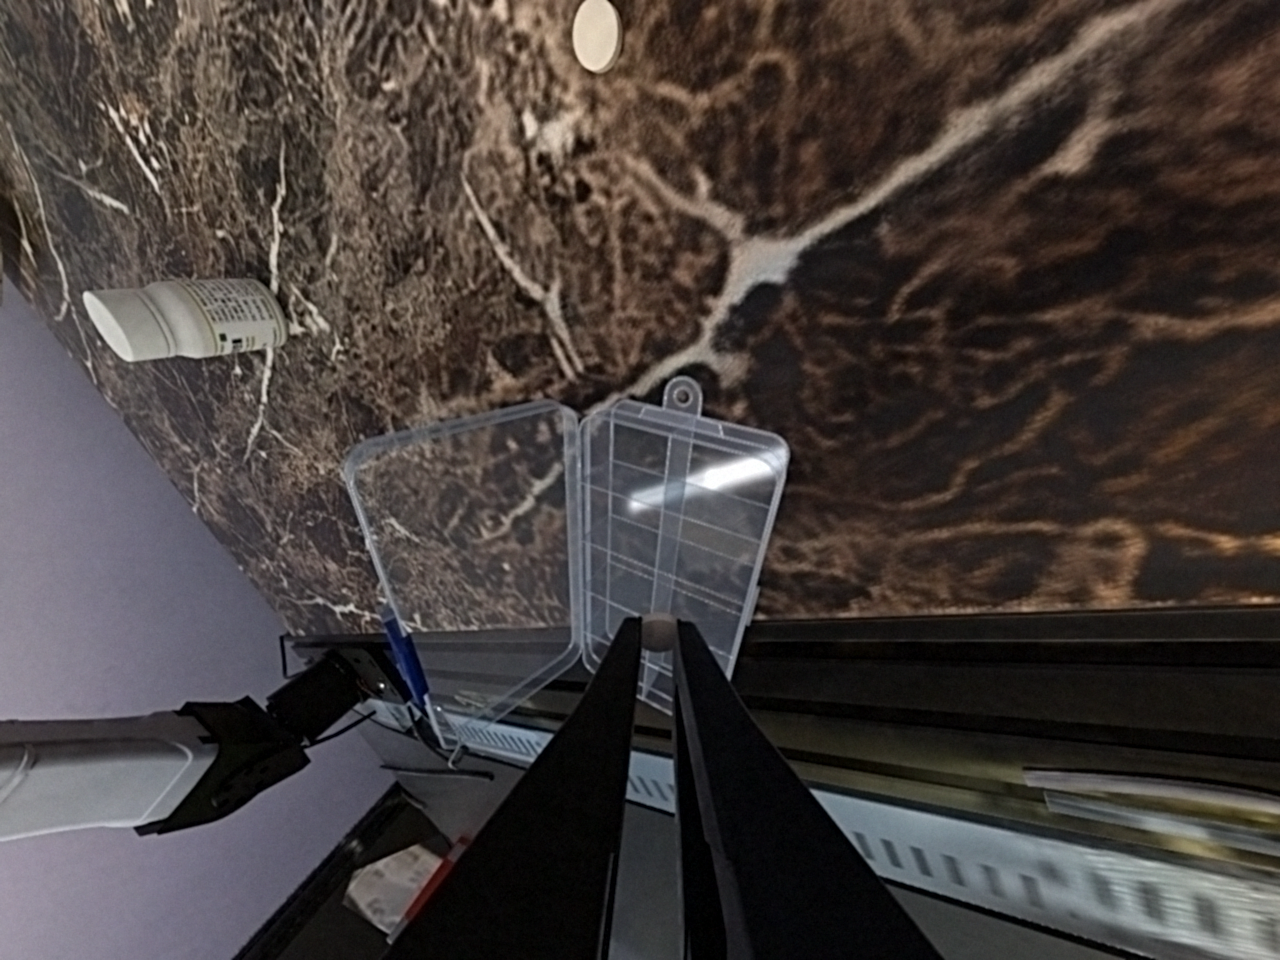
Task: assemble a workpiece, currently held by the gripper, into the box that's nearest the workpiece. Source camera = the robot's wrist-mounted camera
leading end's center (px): (658, 625)
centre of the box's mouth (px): (694, 613)
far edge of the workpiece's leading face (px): (651, 641)
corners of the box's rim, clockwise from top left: (657, 571), (743, 605), (730, 655), (652, 619)
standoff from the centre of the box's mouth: 27.3 mm
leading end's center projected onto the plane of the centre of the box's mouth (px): (694, 564)
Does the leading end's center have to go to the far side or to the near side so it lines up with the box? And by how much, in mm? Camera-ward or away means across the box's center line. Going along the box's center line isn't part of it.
far side, 19.6 mm
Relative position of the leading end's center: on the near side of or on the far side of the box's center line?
near side
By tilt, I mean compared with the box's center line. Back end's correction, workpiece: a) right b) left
b
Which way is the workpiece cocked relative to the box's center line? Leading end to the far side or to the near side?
far side
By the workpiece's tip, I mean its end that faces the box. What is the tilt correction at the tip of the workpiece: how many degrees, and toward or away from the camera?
10° toward the camera
